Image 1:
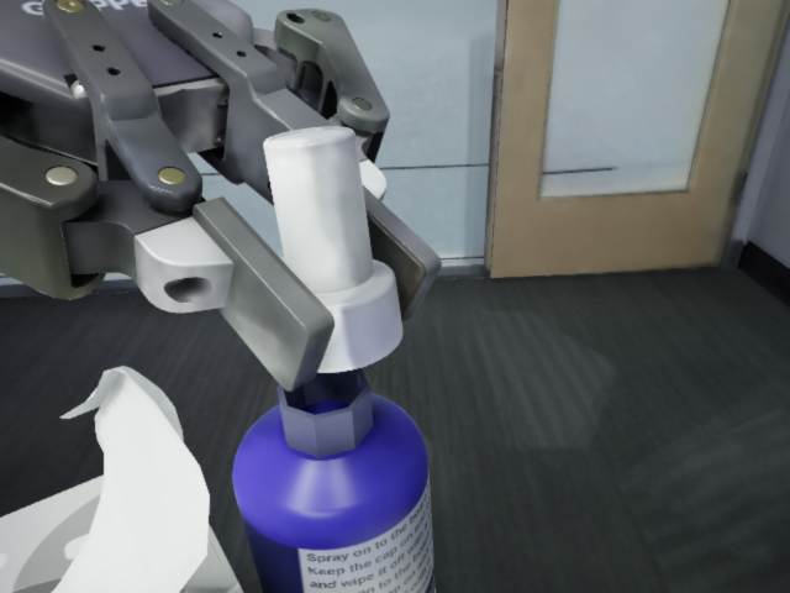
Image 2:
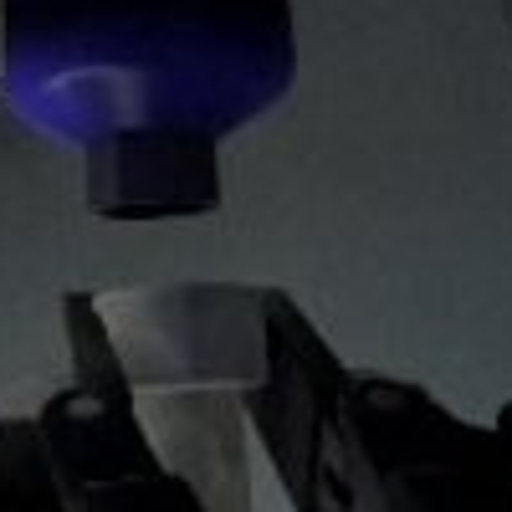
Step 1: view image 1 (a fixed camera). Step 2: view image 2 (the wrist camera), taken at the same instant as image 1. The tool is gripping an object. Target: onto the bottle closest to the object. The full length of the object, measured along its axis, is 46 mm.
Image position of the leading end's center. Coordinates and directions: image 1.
(341, 338)
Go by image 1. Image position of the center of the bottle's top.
(323, 387)
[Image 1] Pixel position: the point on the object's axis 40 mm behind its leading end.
(314, 166)
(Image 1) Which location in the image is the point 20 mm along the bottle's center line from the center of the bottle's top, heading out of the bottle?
(315, 316)
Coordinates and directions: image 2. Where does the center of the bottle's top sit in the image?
(155, 210)
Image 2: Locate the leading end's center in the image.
(177, 296)
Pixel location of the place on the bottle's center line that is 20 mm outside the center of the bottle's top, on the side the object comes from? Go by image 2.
(163, 331)
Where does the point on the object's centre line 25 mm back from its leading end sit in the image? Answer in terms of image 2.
(188, 450)
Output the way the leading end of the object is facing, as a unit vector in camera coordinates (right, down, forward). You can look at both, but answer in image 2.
[-0.04, -0.96, 0.29]
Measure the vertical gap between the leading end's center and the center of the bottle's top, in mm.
14.1 mm
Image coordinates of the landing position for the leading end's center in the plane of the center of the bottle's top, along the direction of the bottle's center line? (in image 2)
(171, 213)
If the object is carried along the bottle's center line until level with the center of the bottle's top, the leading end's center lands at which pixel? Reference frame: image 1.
(345, 387)
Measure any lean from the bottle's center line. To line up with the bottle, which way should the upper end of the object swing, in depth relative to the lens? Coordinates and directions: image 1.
Toward the lens
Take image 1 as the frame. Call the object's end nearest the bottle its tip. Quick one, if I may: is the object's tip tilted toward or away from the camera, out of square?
Toward
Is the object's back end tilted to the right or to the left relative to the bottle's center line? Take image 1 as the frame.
Left
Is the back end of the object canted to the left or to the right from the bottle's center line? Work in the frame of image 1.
Left
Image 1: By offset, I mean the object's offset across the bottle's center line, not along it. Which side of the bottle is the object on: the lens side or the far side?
the lens side
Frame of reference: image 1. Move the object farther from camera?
Yes
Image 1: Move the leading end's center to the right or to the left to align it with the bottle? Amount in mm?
Left, 5.4 mm
